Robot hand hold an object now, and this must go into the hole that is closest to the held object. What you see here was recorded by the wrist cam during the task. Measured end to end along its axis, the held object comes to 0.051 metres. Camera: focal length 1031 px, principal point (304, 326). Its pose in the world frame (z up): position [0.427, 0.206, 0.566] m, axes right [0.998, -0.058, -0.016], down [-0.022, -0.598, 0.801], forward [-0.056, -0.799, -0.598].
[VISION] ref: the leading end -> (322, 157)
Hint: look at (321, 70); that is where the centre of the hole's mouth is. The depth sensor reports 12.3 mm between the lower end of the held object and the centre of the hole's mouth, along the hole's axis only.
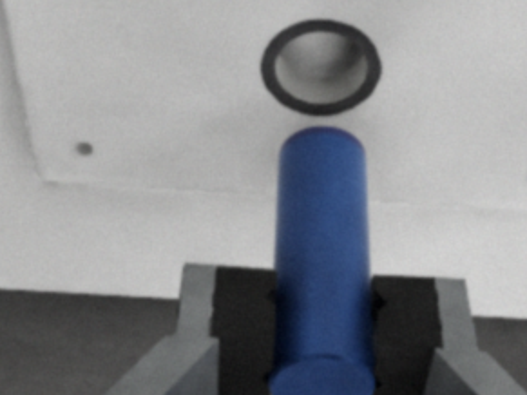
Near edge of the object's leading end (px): (322, 123)
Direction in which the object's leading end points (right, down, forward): [0.01, -0.79, 0.62]
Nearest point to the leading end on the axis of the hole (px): (320, 116)
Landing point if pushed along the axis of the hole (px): (322, 112)
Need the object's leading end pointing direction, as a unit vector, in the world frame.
[-0.01, -0.02, -1.00]
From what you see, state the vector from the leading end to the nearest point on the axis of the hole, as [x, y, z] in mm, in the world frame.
[0.2, 9.9, 0.0]
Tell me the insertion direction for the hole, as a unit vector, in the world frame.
[0.00, 0.00, -1.00]
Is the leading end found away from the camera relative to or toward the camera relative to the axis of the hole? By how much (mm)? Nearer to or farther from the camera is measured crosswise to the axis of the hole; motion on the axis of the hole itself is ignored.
9.9 mm away
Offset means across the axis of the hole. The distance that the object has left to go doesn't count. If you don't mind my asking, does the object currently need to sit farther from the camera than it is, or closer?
closer
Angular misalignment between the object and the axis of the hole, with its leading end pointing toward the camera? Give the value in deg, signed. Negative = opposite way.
-1
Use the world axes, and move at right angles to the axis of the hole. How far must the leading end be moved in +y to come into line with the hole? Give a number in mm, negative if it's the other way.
+9.9
